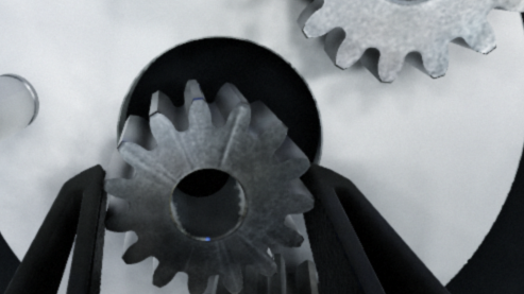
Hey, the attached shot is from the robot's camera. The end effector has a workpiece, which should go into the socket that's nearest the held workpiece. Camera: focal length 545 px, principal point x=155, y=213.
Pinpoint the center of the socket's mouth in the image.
x=216, y=143
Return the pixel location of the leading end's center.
x=200, y=167
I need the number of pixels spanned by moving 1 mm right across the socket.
4.1
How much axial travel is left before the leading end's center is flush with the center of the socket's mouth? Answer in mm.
5 mm
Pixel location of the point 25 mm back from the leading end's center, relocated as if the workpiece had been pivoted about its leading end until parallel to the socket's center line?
x=184, y=206
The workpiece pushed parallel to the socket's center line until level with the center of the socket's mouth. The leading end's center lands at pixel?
x=202, y=161
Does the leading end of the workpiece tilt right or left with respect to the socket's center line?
left
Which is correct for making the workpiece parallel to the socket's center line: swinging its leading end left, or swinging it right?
right
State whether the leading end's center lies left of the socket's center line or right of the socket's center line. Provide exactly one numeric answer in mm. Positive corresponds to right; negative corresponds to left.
-1
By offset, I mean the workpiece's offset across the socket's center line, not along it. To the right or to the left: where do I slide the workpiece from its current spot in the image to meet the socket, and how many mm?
To the right, 1 mm
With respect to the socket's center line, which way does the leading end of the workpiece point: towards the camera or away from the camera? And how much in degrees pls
away, 5°
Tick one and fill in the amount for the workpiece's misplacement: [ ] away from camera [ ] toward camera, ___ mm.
Away from camera, 6 mm
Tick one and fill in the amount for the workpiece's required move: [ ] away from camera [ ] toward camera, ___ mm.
Toward camera, 6 mm
